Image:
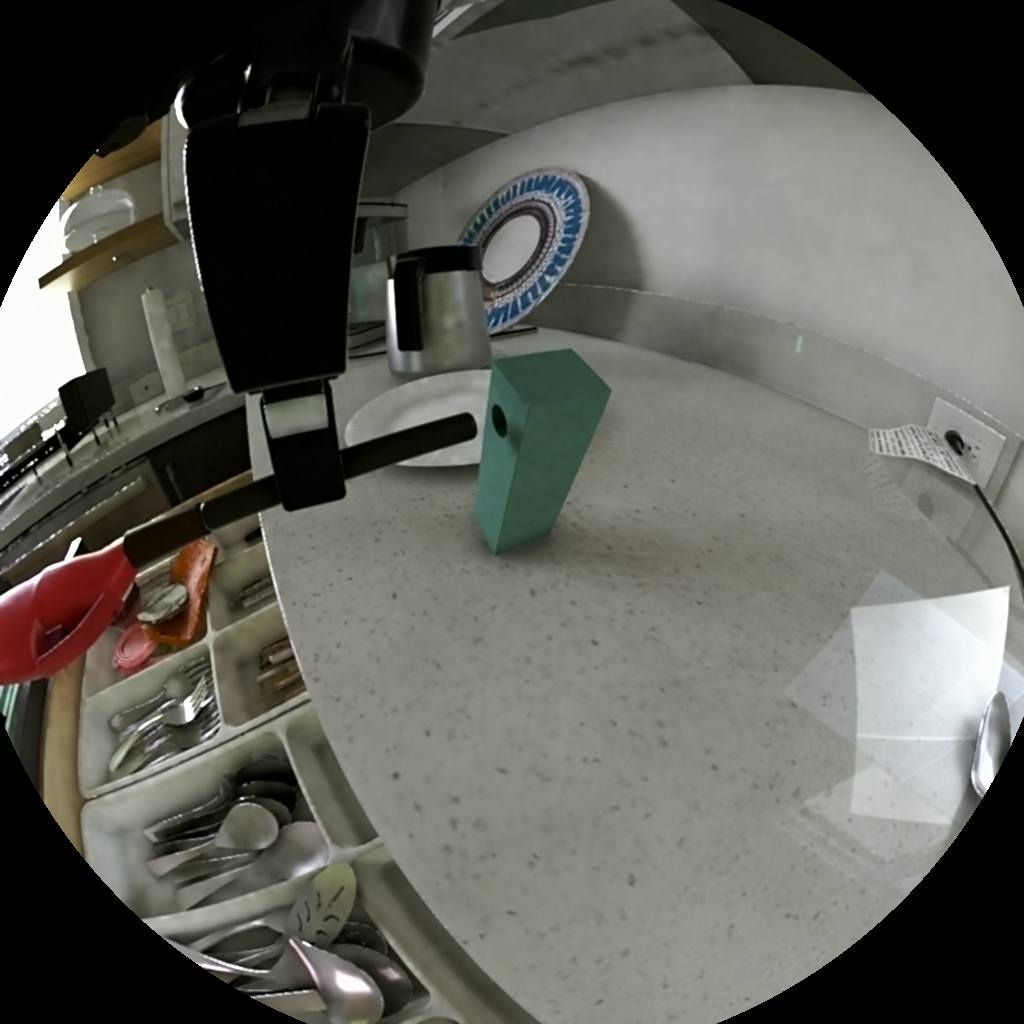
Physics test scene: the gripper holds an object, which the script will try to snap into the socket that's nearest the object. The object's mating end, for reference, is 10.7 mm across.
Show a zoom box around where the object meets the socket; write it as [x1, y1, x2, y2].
[420, 320, 570, 470]
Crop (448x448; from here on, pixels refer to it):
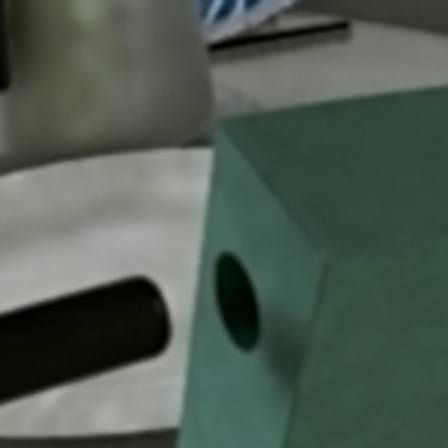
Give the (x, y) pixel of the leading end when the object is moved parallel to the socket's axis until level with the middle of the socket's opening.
(240, 292)
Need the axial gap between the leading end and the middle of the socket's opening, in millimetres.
11 mm
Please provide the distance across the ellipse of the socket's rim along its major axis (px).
105 px
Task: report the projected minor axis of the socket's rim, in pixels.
41 px
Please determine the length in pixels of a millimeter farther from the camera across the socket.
3.0
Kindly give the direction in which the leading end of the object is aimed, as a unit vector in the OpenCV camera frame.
[0.87, -0.33, 0.37]
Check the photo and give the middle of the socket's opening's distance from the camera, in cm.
14.6 cm
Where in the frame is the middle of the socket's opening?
(236, 302)
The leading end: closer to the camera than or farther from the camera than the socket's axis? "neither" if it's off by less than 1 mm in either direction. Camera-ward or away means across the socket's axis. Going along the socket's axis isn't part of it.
closer
